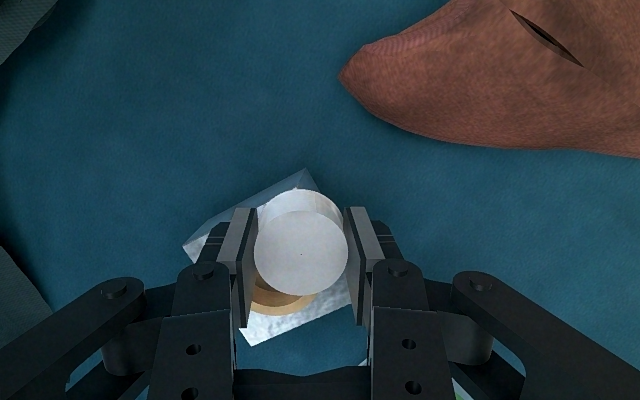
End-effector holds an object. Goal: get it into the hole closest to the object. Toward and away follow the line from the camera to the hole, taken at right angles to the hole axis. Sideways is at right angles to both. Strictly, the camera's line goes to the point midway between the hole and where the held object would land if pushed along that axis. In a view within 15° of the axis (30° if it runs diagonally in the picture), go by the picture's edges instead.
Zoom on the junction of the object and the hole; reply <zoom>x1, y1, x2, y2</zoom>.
<zoom>200, 60, 510, 370</zoom>
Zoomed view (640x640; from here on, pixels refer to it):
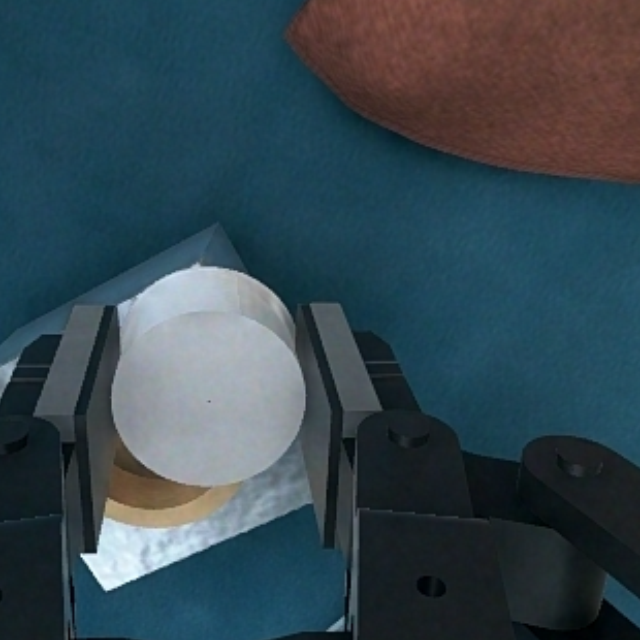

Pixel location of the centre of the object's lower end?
(209, 355)

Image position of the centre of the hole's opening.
(145, 431)

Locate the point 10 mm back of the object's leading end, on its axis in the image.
(209, 379)

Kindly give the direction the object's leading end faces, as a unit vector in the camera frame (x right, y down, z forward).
[-0.04, -0.31, 0.95]

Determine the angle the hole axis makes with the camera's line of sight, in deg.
30

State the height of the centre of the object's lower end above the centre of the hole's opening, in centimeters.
0.3

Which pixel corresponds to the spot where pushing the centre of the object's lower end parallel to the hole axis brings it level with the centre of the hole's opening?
(211, 349)

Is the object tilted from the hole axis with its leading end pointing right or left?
left

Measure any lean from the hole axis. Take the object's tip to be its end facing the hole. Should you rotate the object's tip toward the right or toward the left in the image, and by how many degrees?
Toward the right, 7°

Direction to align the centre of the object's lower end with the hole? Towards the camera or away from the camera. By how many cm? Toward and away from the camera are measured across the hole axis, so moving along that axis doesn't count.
2.0 cm away

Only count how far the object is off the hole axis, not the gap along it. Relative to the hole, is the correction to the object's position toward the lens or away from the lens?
Away from the lens

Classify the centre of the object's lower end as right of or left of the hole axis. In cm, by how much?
0.6 cm right

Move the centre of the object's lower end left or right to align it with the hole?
left
